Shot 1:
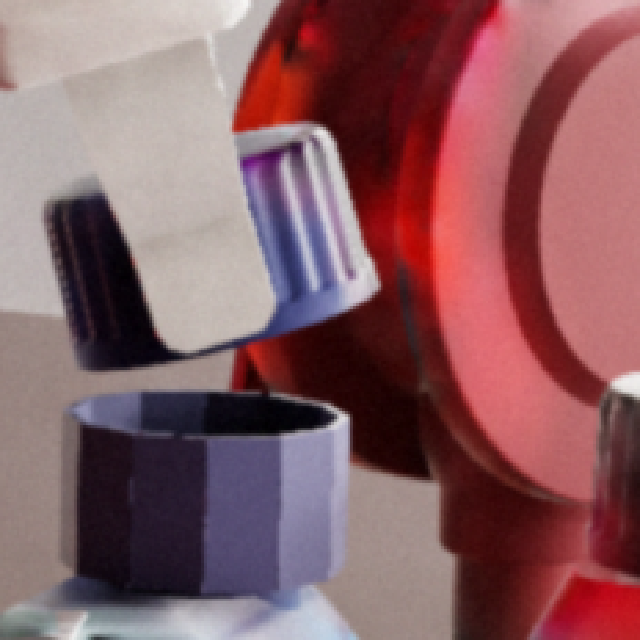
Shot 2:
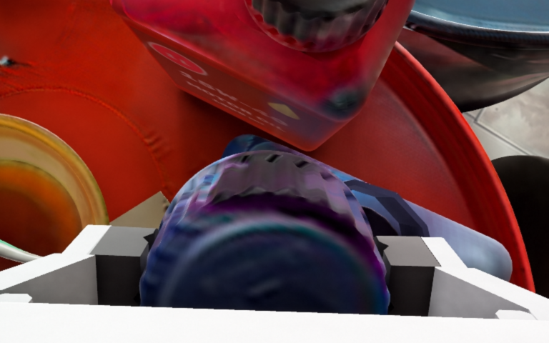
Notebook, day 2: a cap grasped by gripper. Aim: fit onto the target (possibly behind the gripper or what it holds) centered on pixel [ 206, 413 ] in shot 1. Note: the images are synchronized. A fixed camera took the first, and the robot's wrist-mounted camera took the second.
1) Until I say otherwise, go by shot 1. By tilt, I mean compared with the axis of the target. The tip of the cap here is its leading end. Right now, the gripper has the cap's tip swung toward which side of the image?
Right
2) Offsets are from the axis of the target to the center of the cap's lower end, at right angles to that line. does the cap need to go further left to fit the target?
yes
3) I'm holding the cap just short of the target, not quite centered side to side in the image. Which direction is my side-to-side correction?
Leftward.
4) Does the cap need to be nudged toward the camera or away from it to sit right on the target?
Toward it
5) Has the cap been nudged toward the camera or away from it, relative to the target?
Away from it
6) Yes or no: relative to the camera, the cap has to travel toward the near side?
Yes
